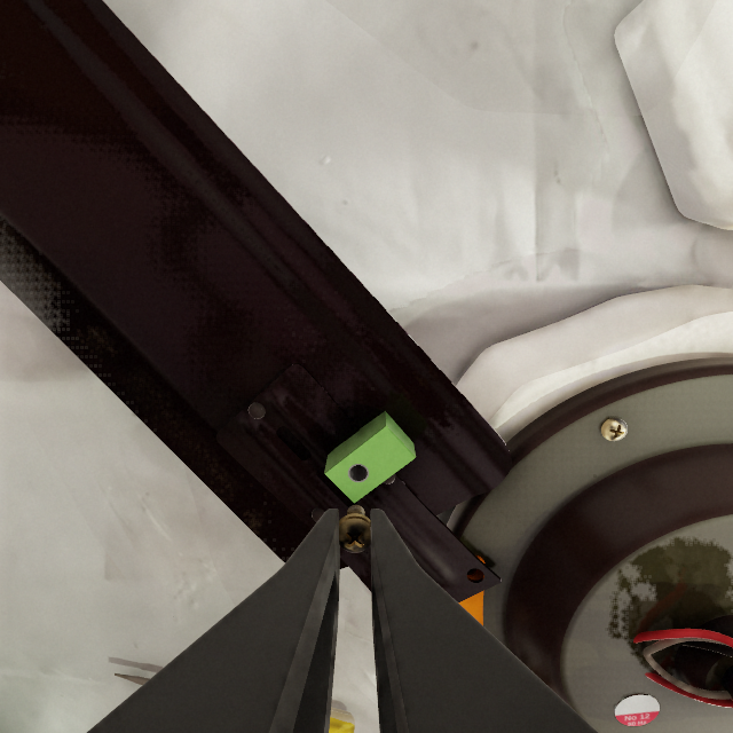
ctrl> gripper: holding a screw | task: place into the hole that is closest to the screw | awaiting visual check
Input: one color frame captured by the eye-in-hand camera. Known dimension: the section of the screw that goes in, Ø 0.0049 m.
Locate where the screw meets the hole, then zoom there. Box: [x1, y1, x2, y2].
[290, 450, 420, 580]
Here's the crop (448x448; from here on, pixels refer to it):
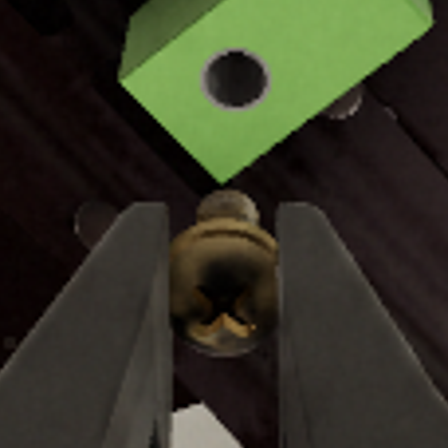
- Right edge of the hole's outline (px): x=266, y=81
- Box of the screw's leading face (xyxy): [197, 186, 257, 240]
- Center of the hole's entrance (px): x=235, y=79
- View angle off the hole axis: 31 degrees
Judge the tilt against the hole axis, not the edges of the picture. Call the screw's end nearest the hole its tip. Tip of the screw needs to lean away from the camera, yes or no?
No
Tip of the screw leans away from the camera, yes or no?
Yes
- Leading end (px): x=227, y=213
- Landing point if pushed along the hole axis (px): x=234, y=95
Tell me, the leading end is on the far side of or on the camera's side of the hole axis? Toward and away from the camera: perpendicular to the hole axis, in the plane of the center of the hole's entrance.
Far side
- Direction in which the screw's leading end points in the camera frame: [0.00, -0.23, 0.97]
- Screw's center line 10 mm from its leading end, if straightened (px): x=222, y=296
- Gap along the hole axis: 17.5 mm
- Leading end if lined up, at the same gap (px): x=228, y=195
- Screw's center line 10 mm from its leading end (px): x=224, y=287
